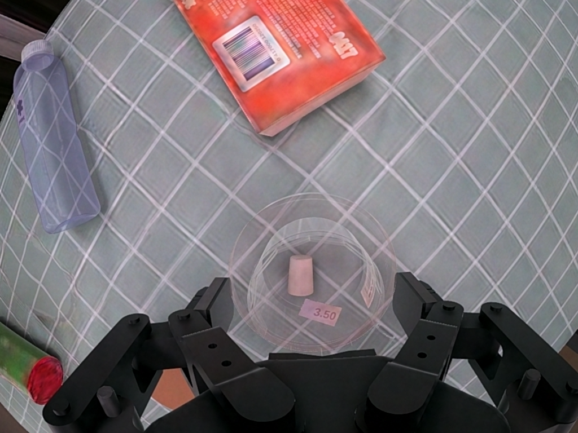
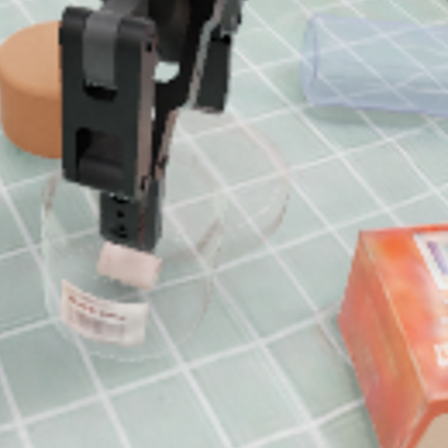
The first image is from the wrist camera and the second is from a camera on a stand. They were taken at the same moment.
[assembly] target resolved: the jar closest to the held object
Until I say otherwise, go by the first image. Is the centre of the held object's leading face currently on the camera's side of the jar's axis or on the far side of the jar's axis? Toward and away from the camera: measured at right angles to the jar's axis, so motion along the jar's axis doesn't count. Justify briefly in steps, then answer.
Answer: The first image: leading end at (312, 274), jar at (316, 303)
The second image: leading end at (187, 186), jar at (134, 194)
Let g be the gap along the axis, d the offset away from the first image's camera, and s the offset to the right in the first image
s ≈ -0.4 mm
In the first image it looks -15.0 mm out along the axis: 0.44 g + 0.9 d = -15.0
In the second image it looks 4.2 mm out along the axis: 0.73 g + 0.17 d - 0.66 s = 4.2
Solving: g = 10.5 mm, d = -21.8 mm
So: Camera's side

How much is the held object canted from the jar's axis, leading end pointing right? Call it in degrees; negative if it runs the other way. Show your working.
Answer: Leading end at (312, 274)
10 mm back along its center line: (313, 281)
If it were straight, that would be at (313, 281)
The difference has a component of 0.1 px right
At about 2.11 px/mm, that's 0.1 / 2.11 = 0.0 mm
Its back end leans asin(0.0 / 10) = 0° that way
So: 0
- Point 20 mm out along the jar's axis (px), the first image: (318, 320)
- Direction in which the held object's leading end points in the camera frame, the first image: [0.04, -0.16, 0.99]
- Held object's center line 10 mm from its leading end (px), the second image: (189, 168)
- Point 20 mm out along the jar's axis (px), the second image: (136, 157)
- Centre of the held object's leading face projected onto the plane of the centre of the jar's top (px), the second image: (184, 205)
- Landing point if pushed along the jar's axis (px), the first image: (312, 267)
